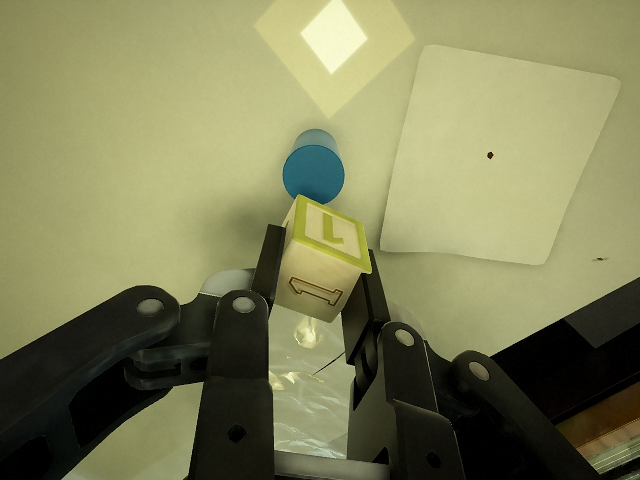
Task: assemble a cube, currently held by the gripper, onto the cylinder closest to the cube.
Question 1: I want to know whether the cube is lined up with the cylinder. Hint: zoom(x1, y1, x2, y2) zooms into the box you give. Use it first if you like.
zoom(180, 70, 430, 320)
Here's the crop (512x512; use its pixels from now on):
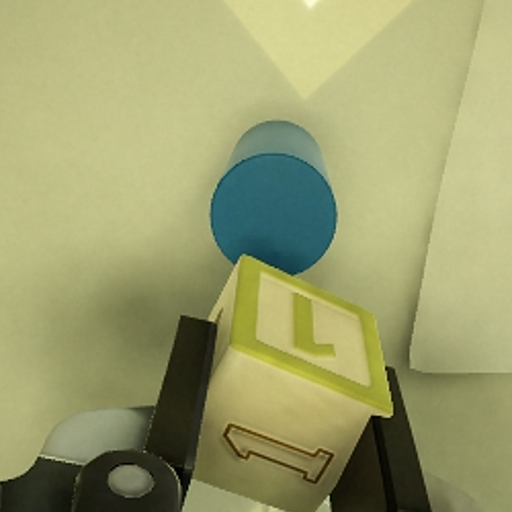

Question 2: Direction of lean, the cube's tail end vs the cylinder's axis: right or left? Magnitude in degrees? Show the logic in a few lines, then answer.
Leading end at (277, 339)
30 mm back along its center line: (272, 444)
If it were straight, that would be at (274, 418)
The difference has a component of 0.7 px left
At about 6.06 px/mm, that's 0.7 / 6.06 = 0.1 mm
Its tail end leans asin(0.1 / 30) = 0° that way
Answer: 0°

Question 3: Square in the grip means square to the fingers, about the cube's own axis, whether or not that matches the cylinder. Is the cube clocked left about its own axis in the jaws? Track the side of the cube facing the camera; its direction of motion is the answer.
No

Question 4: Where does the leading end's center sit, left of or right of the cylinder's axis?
Right

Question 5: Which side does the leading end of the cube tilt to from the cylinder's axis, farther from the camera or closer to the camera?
Closer

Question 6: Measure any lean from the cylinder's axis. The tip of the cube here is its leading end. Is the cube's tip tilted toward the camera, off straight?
Yes.

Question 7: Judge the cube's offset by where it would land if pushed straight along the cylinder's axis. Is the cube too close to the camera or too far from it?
Too far
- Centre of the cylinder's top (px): (273, 219)
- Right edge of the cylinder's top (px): (337, 222)
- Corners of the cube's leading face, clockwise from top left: (241, 250), (377, 310), (306, 413), (183, 367)
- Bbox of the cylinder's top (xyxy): [210, 154, 337, 278]
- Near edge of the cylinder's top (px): (276, 152)
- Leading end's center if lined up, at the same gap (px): (271, 251)
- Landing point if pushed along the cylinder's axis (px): (278, 296)
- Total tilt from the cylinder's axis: 11°
